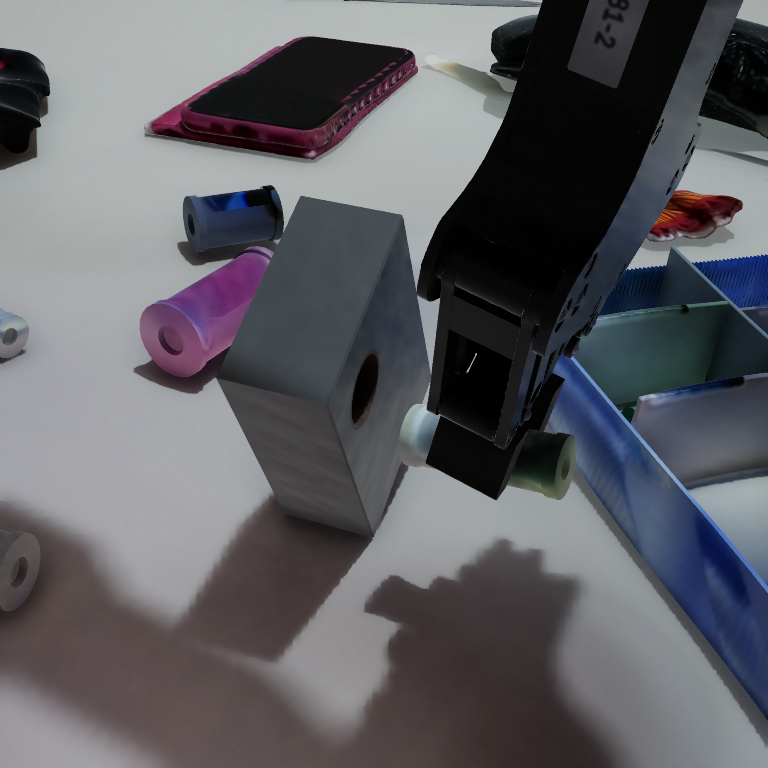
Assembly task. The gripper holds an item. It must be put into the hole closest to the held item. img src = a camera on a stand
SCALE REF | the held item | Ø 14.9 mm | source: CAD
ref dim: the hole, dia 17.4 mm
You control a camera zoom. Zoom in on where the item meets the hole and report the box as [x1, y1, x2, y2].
[300, 230, 630, 560]
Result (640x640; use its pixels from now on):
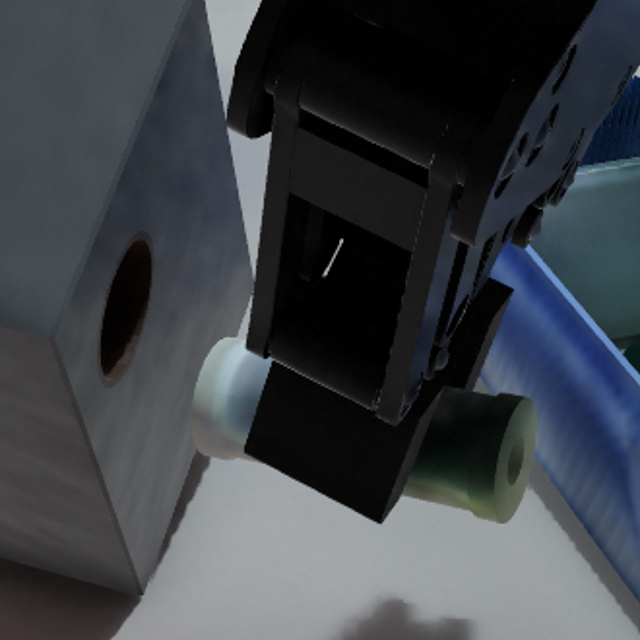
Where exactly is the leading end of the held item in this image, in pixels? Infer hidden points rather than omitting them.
(218, 396)
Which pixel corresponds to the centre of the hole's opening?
(126, 309)
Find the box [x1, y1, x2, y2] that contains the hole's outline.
[100, 239, 151, 379]
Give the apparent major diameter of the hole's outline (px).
144 px
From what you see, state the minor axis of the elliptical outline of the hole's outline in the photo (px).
40 px
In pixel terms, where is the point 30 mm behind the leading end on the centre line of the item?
(447, 445)
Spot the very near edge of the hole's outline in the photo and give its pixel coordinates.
(106, 303)
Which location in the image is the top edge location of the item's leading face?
(231, 337)
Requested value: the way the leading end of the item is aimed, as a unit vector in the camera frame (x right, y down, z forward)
[-0.89, -0.17, 0.43]
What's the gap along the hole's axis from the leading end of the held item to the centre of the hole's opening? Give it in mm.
11.7 mm
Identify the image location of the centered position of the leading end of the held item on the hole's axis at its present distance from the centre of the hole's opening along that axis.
(217, 331)
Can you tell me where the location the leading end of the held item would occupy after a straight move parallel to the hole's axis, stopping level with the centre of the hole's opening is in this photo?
(130, 374)
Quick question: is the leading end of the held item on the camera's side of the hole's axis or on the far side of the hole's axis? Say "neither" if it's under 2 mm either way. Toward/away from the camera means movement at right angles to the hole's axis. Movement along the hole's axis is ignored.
Far side
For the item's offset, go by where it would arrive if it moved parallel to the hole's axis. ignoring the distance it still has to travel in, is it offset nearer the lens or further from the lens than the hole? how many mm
further from the lens, 8.4 mm
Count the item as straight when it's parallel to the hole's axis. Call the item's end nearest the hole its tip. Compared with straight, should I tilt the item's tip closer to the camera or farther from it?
Closer to the camera.
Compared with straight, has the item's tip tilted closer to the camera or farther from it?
Farther from the camera.
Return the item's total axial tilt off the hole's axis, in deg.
10 deg
